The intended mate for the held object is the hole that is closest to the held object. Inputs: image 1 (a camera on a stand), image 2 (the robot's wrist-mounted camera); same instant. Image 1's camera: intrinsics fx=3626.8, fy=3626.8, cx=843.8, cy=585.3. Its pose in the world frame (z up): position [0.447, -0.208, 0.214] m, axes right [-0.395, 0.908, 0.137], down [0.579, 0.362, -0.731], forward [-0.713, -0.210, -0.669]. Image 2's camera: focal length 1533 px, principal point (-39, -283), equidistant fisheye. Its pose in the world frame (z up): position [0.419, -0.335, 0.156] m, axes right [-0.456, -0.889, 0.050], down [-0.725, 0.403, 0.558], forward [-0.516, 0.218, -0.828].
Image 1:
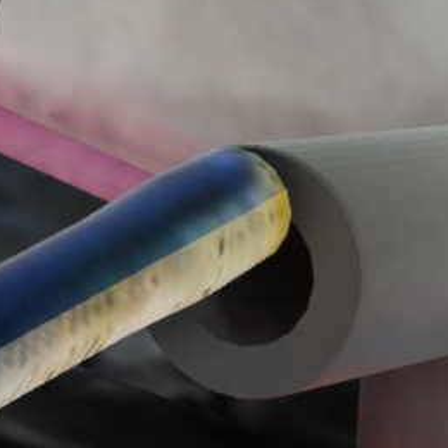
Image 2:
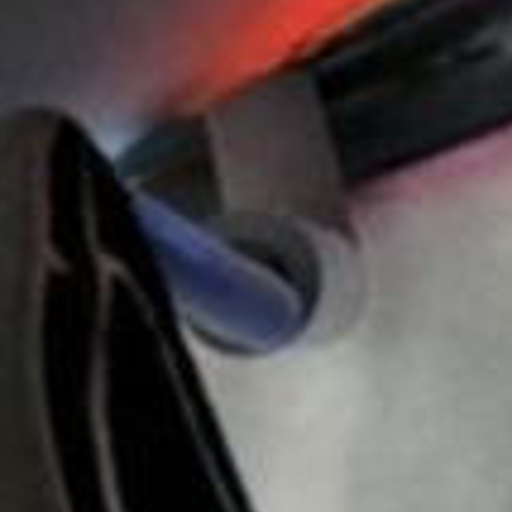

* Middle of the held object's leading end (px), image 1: (236, 205)
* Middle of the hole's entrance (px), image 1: (246, 273)
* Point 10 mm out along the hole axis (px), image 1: (178, 284)
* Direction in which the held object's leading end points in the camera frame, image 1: [0.30, -0.34, 0.89]
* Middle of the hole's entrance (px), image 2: (245, 282)
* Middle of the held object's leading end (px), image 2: (266, 315)
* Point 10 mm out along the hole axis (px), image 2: (226, 279)
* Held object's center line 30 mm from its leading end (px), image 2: (174, 261)
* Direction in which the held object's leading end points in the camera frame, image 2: [0.45, 0.50, 0.74]
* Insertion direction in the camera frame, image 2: [0.38, 0.37, 0.85]
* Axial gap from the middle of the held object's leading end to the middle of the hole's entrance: 1.7 mm
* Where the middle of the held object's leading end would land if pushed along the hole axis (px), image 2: (268, 315)
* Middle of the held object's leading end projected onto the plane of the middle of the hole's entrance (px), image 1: (247, 204)
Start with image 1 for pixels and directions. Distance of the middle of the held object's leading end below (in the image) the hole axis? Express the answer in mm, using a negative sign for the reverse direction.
-4.5
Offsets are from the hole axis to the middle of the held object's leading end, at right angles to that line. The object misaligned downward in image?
No
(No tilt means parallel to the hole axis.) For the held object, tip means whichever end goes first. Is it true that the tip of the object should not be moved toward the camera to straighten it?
Yes
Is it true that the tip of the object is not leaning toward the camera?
No
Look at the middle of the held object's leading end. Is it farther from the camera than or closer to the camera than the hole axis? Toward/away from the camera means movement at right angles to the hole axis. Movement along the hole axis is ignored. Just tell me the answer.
Closer
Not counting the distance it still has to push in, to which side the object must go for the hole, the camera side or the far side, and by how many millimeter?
To the far side, 0.9 mm.
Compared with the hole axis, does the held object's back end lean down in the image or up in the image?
Down
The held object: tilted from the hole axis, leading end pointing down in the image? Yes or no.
No
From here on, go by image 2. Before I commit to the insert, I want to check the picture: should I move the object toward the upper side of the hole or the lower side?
Move it toward the upper side in the picture.
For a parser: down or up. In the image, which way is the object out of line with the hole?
down
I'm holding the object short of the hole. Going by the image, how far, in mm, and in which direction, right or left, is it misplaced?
2.5 mm, right
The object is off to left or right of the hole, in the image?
Right
